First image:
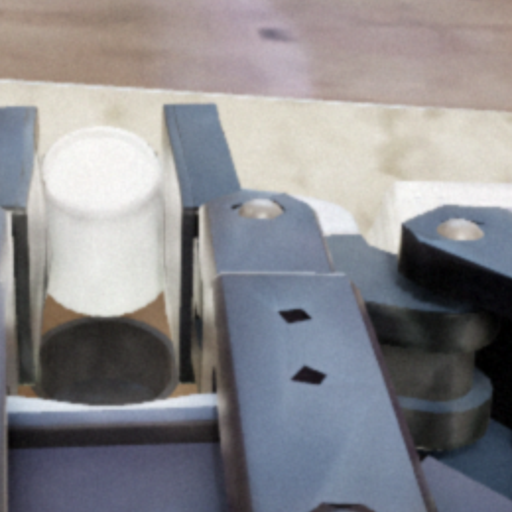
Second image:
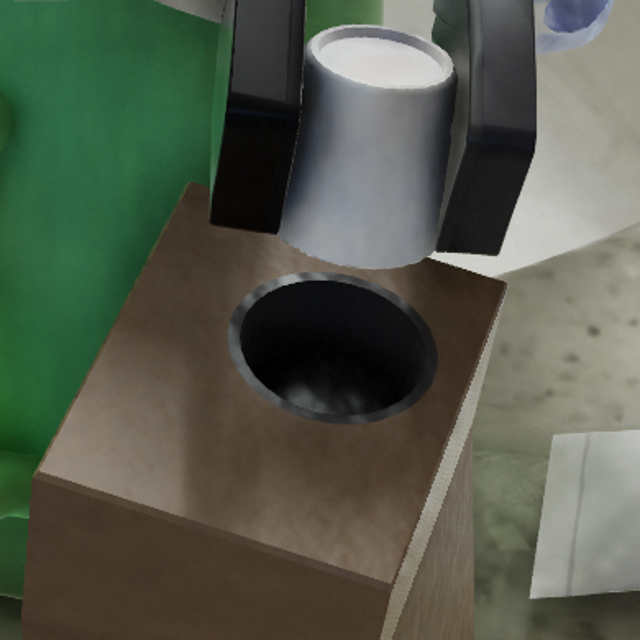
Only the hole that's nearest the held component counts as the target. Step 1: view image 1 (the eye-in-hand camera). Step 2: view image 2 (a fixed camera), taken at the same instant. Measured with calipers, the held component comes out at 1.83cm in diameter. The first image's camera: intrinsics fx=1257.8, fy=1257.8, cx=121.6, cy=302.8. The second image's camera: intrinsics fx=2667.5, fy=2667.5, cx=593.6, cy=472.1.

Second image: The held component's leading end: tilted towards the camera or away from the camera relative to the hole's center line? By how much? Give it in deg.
Towards, 15 degrees
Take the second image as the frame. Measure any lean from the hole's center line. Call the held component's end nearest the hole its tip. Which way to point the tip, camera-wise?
Away from the camera.
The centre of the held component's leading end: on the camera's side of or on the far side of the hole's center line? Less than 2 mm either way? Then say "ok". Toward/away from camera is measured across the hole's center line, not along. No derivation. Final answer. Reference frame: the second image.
ok
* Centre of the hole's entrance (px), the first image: x=103, y=365
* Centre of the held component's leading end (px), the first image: x=104, y=265
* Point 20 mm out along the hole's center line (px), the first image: x=101, y=254
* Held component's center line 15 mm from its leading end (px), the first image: x=102, y=192
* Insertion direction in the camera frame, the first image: [0.01, 0.77, 0.63]
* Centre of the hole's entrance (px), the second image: x=333, y=346
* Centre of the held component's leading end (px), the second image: x=353, y=226
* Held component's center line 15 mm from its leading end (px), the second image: x=374, y=96
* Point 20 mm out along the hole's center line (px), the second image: x=359, y=213
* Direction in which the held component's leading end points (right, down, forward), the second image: [-0.19, 0.82, 0.54]
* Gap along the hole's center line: 18.1 mm
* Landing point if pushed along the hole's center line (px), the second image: x=330, y=346
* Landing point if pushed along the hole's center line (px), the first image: x=106, y=364
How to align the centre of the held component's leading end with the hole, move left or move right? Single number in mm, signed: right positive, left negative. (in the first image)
-0.3
